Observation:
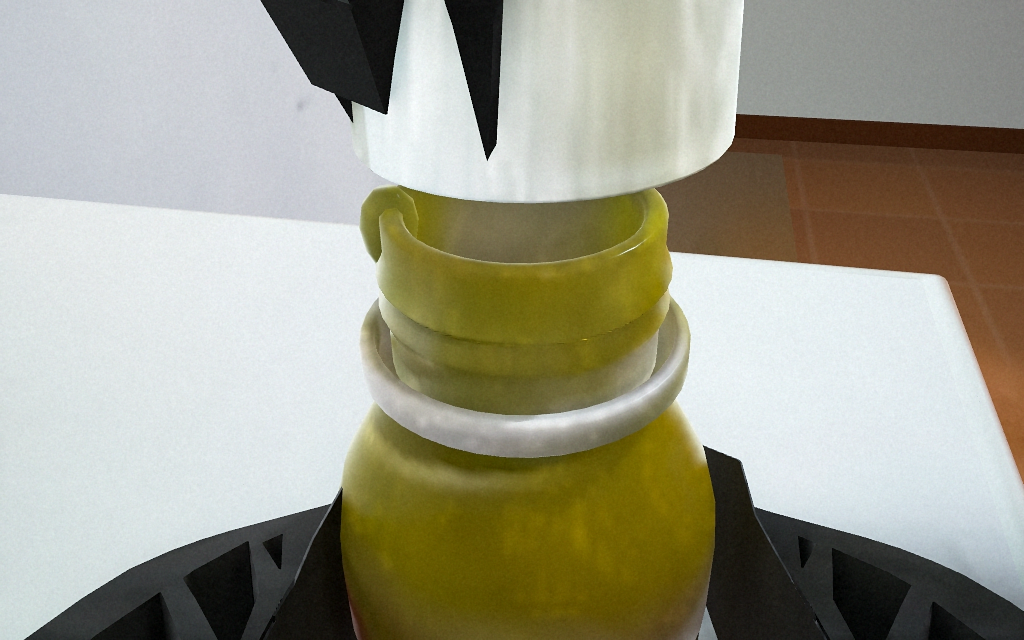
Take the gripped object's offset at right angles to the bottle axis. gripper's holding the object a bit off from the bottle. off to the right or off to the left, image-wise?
to the right

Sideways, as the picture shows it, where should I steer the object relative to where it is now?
Further left

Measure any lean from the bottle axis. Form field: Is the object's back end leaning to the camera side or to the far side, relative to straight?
The back end leans 3° to the far side.

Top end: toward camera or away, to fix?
toward

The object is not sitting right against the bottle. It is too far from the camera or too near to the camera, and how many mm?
Too near to the camera, by 1.8 mm.

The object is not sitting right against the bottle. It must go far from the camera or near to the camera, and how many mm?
Far from the camera, by 1.8 mm.
